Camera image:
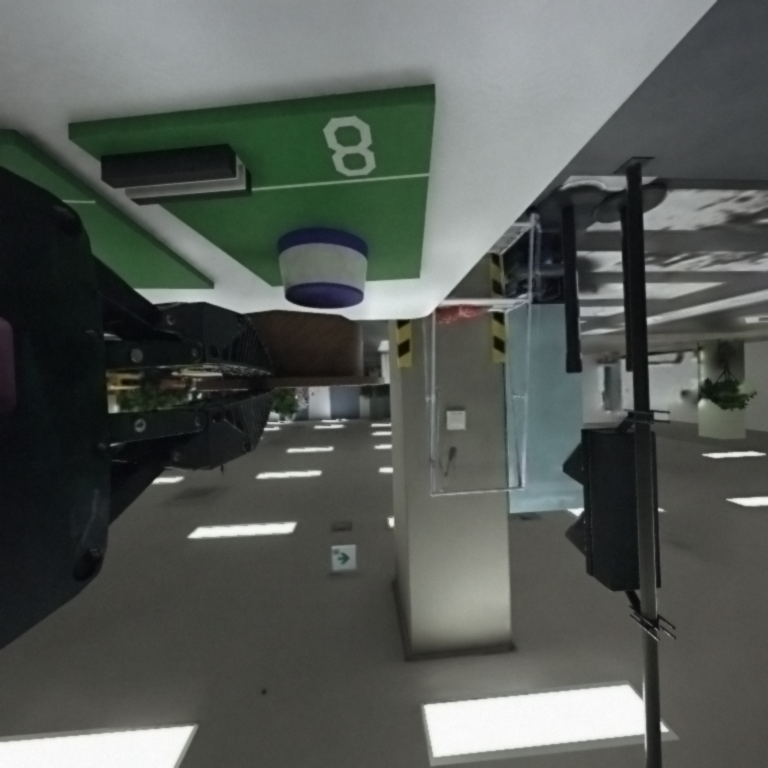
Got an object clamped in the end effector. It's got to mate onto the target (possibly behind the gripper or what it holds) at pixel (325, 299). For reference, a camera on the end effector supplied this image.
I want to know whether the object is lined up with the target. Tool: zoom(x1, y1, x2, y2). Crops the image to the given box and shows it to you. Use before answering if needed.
zoom(180, 260, 420, 500)
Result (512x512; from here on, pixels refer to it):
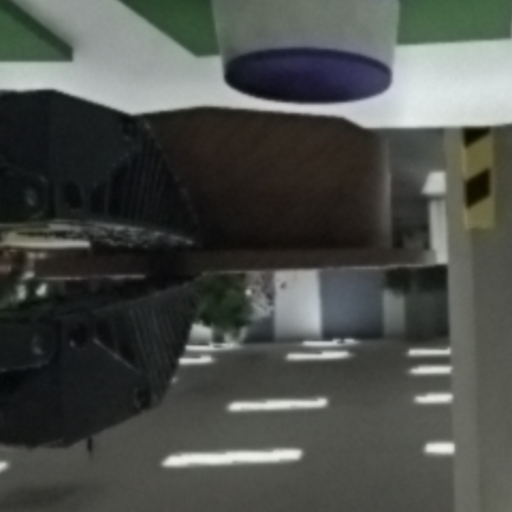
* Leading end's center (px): (240, 141)
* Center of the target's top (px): (309, 83)
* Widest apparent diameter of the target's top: 167 px
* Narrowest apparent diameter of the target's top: 46 px
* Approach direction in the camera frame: [-0.03, -1.00, 0.01]
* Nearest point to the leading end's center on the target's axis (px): (310, 131)
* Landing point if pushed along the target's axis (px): (239, 96)
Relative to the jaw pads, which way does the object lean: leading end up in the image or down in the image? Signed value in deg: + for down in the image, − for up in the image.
-88
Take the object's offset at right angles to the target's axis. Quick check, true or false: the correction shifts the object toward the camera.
True
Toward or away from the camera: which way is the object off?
Away from the camera
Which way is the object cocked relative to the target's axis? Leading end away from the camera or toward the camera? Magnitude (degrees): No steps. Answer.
0°
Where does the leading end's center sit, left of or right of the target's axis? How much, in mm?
Left, 25 mm
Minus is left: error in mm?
-25 mm
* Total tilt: 1°
